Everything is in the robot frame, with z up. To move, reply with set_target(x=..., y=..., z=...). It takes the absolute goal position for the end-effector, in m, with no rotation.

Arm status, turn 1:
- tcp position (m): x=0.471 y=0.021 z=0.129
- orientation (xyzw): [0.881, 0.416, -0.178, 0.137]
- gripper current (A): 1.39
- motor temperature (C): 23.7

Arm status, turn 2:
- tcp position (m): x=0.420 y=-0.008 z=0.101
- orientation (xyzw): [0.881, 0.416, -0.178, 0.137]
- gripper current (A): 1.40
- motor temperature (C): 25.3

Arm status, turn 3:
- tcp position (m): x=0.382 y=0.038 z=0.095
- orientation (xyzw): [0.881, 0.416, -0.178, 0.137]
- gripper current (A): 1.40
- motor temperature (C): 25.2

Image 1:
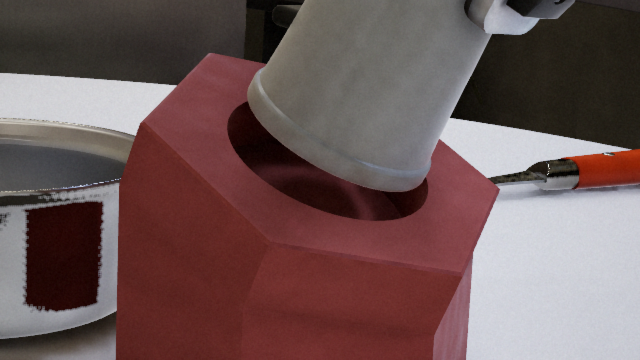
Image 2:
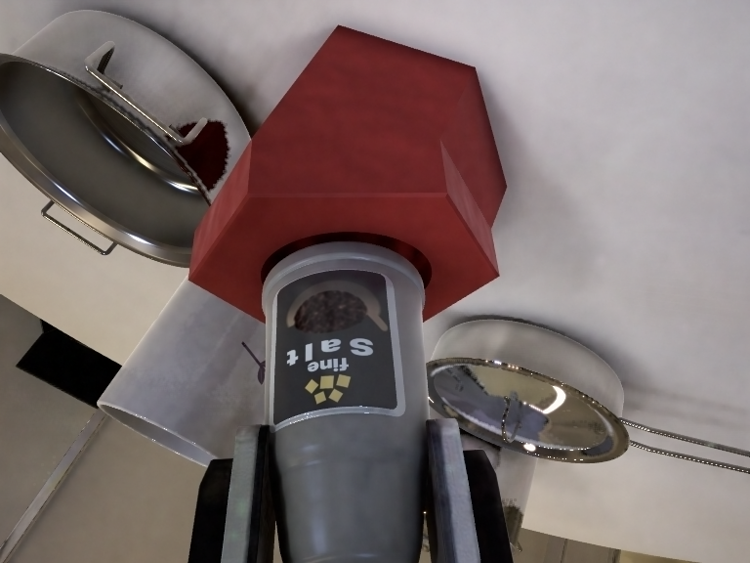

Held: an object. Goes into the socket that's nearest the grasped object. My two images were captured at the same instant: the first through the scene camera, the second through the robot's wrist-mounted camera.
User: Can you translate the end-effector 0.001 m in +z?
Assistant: set_target(x=0.382, y=0.038, z=0.096)
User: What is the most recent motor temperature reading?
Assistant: 25.2 C
